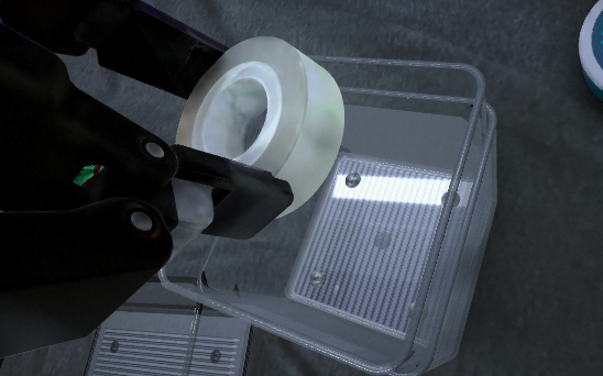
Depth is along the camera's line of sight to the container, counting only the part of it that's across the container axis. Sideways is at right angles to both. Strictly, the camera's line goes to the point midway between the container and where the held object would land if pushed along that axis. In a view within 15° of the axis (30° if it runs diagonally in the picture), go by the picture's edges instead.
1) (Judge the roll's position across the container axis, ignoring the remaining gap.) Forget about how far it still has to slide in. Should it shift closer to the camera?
Yes
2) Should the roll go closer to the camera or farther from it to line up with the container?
Closer
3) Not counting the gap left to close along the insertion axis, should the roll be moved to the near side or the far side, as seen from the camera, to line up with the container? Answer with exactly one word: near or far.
near
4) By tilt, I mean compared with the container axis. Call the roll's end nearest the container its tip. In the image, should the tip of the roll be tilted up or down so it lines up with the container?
down
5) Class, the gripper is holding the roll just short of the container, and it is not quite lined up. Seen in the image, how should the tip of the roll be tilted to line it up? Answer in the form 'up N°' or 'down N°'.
down 11°
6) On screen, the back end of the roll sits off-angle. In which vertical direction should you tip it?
Up
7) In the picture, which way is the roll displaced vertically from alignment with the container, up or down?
Up
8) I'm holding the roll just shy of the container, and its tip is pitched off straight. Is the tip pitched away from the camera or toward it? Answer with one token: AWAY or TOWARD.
TOWARD
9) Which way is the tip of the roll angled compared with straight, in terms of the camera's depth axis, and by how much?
Toward the camera, 4°
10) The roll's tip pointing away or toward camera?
toward
